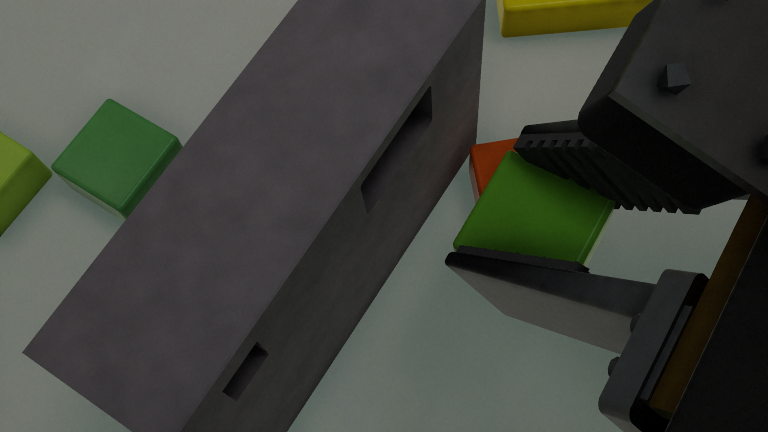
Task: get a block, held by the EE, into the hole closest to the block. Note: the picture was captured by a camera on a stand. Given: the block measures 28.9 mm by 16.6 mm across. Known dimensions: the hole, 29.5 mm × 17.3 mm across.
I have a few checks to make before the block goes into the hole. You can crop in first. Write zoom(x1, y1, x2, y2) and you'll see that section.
zoom(220, 0, 580, 360)
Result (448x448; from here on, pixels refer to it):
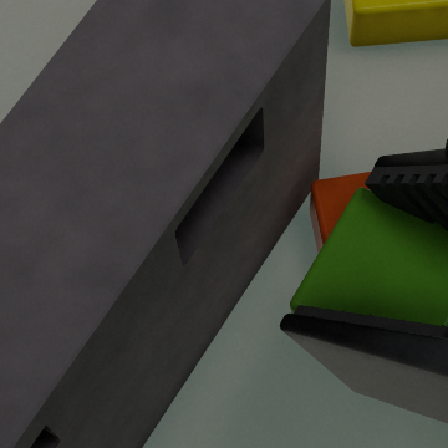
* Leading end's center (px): (324, 258)
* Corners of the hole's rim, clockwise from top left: (262, 104), (264, 149), (183, 268), (174, 231)
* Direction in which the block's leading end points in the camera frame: [-0.85, -0.43, 0.30]
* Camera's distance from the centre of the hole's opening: 19.0 cm
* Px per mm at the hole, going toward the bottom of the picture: 5.4
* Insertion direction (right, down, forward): [-0.84, -0.48, 0.26]
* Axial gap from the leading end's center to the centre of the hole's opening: 20 mm
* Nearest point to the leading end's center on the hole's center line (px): (315, 238)
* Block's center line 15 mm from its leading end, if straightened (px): (390, 295)
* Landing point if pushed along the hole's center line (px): (239, 212)

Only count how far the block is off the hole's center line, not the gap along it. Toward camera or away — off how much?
20 mm away from the camera.

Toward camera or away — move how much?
20 mm toward the camera.

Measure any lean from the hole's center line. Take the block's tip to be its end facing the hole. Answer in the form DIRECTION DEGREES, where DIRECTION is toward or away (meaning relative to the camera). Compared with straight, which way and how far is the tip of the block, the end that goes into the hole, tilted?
away 3

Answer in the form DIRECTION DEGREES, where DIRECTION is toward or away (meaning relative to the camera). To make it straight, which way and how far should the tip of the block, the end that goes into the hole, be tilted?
toward 3

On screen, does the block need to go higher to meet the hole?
Yes

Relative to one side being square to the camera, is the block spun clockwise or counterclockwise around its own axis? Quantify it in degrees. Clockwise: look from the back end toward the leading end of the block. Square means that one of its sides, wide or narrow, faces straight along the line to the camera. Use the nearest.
20° clockwise
